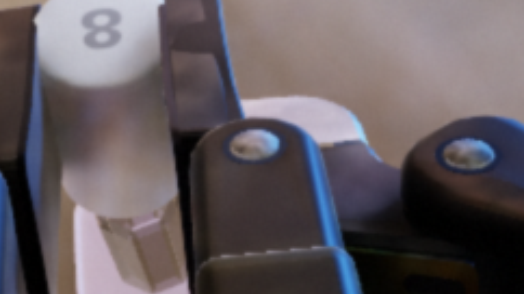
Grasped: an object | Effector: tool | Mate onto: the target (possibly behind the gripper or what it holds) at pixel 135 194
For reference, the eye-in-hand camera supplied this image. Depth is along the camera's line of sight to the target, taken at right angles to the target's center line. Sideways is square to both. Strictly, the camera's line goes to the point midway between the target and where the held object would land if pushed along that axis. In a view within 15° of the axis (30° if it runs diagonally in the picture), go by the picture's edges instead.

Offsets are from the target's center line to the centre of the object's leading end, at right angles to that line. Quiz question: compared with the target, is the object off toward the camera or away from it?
Toward it
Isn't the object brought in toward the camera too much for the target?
Yes
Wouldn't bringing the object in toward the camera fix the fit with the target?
No
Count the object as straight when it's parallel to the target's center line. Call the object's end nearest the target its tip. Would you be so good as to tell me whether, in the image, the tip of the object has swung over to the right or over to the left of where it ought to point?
It has swung 6° over to the left.
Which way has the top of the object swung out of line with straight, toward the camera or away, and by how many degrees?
Away from the camera, 10°
